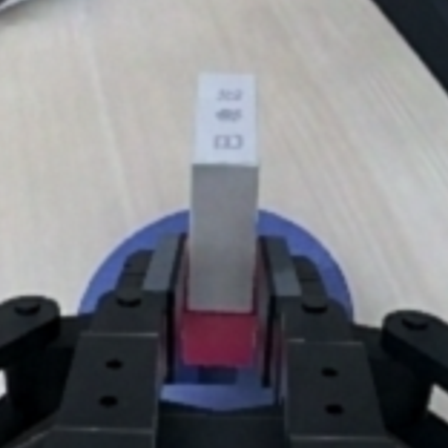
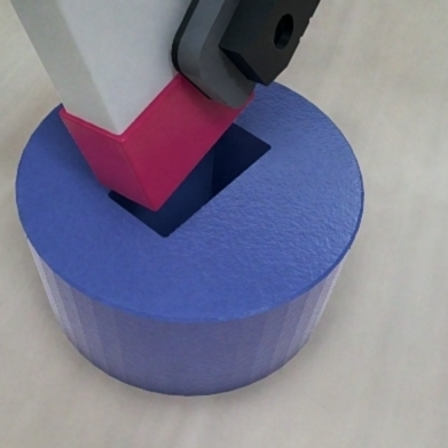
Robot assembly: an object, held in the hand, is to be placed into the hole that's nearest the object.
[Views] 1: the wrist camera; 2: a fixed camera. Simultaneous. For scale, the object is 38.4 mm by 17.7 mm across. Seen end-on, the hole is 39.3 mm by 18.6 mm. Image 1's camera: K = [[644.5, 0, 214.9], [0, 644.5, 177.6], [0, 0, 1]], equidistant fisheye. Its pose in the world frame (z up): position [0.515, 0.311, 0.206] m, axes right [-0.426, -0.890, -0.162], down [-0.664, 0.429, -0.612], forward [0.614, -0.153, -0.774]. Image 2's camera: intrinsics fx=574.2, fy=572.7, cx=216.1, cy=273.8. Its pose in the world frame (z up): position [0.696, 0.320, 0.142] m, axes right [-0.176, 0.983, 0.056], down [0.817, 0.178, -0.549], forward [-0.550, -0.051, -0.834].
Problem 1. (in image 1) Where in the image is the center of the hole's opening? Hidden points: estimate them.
[208, 320]
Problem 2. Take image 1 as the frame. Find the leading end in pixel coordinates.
[219, 308]
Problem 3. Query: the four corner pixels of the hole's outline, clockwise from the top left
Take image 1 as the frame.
[184, 262], [244, 261], [236, 385], [169, 383]
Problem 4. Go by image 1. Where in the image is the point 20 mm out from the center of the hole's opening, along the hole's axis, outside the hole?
[195, 288]
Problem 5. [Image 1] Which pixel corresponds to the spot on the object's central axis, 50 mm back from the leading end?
[224, 169]
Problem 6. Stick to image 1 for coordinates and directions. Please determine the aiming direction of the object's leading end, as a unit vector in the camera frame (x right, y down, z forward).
[-0.02, 0.76, 0.65]
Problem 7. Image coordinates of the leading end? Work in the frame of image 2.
[178, 138]
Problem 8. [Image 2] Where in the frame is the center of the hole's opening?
[192, 170]
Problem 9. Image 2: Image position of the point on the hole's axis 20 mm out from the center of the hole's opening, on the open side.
[195, 103]
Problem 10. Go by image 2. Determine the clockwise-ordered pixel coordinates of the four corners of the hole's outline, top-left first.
[105, 195], [216, 111], [272, 147], [164, 239]
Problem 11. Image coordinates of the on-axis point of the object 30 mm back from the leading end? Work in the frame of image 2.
[137, 27]
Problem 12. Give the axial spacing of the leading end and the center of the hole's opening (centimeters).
0.76 cm
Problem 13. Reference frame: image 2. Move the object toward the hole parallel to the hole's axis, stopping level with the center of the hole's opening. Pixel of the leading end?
[178, 161]
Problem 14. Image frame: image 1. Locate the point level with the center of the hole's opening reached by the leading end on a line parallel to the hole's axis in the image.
[223, 319]
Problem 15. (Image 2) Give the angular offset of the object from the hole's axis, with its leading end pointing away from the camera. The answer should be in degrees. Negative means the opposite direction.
2.9
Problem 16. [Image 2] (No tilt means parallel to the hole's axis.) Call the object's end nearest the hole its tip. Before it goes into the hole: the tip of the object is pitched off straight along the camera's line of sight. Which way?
Away from the lens
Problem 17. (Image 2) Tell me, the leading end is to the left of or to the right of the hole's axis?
Left
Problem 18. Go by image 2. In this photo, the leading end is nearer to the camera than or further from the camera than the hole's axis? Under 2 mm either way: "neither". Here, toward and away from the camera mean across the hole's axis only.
Further
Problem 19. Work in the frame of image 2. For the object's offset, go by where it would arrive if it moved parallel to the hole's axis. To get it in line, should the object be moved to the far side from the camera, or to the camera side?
To the camera side, 2.6 mm.
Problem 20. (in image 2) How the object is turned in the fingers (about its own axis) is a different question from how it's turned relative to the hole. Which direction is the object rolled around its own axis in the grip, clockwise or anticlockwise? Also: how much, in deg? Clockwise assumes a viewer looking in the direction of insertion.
0.0°
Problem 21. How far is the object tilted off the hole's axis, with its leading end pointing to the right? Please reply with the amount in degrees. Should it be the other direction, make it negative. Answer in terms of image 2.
14.9
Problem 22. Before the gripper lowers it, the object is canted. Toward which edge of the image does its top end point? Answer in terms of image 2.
Left
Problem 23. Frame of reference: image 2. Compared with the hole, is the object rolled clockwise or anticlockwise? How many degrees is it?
Anticlockwise, 3.8°
